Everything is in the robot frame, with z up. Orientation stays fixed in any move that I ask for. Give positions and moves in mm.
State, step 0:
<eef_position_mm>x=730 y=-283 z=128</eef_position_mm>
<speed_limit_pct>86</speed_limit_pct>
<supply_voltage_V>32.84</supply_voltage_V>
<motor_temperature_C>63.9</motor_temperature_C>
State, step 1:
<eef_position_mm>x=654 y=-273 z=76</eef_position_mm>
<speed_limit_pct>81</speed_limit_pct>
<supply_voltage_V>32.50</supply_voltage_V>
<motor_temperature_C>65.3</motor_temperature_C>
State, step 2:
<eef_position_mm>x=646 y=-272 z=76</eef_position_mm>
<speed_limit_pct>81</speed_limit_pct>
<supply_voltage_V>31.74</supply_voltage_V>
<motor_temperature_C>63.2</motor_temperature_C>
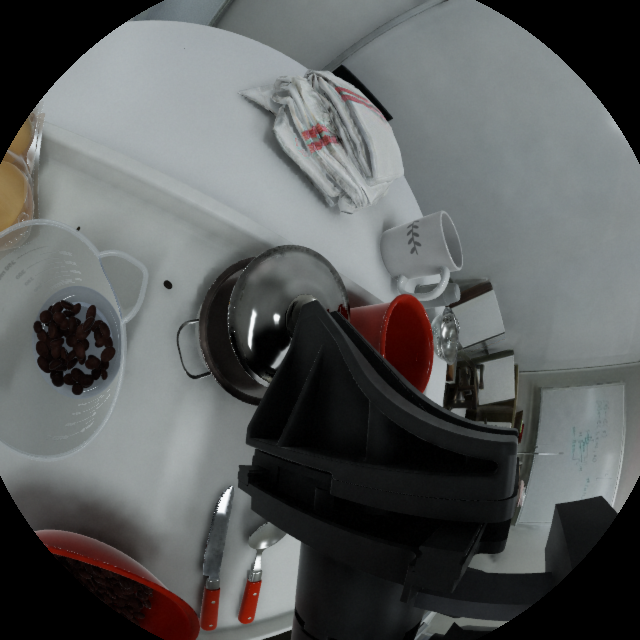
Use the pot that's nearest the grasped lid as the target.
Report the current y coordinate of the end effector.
-272
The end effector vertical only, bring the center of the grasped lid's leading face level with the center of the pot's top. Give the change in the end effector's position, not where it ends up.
x=0 y=0 z=-15
